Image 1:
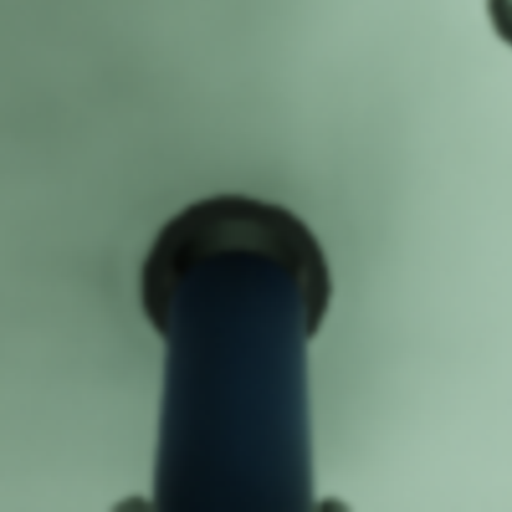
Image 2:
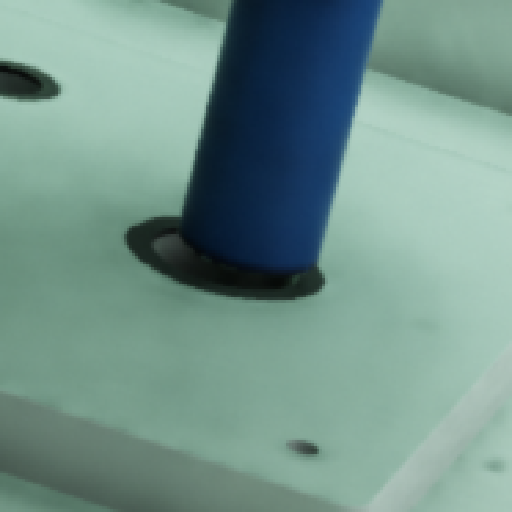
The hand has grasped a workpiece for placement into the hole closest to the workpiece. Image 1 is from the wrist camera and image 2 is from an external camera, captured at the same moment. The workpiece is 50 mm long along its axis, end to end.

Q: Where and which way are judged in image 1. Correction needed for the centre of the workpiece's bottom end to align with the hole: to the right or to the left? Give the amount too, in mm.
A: 0.1 mm left
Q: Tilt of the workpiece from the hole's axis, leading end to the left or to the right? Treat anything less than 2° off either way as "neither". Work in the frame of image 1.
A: neither
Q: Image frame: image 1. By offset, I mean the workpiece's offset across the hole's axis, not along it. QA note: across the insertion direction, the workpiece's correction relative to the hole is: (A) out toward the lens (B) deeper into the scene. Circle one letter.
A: A
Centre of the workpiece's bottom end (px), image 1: [237, 310]
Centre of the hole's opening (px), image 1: [236, 286]
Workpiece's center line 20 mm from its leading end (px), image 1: [235, 426]
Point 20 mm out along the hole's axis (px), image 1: [235, 398]
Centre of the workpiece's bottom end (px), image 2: [247, 248]
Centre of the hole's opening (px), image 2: [226, 258]
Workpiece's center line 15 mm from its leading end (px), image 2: [277, 124]
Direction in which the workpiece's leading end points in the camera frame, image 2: [-0.24, 0.91, 0.35]
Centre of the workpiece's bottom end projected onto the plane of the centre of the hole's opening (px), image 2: [243, 262]
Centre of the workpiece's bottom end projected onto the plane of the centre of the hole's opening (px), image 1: [237, 302]
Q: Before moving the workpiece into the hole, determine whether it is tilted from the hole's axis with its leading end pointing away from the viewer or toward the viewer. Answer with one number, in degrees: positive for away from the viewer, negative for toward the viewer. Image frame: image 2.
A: 0.3
